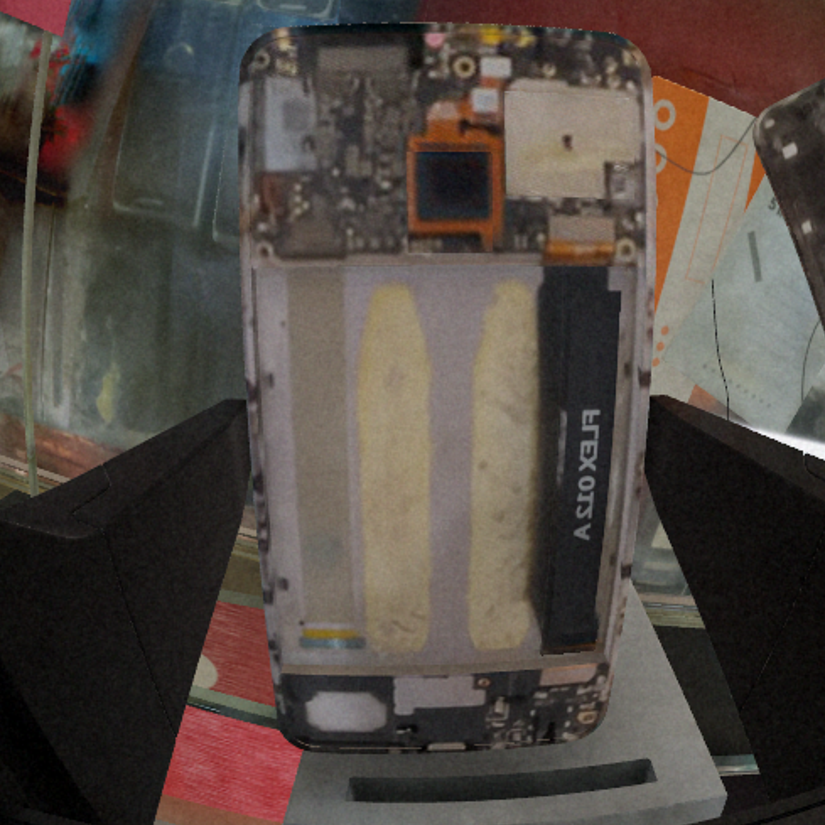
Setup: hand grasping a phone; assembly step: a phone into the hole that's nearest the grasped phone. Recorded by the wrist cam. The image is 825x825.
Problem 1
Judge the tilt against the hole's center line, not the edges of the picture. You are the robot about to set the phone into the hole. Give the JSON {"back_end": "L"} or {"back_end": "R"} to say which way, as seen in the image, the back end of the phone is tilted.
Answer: {"back_end": "R"}
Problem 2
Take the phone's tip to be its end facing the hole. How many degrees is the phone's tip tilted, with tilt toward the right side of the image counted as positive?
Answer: -3.7°
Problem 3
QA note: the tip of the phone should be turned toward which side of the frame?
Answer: Right
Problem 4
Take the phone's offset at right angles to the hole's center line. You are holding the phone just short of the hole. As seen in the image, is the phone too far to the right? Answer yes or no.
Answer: No
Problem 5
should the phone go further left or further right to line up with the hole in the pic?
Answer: further right
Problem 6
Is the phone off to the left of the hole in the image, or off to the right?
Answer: It's off to the left.
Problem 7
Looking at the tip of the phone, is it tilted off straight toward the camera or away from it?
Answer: Toward
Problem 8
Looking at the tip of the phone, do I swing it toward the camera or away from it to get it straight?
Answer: Away
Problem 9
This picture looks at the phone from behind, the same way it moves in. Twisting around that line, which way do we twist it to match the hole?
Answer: Clockwise.
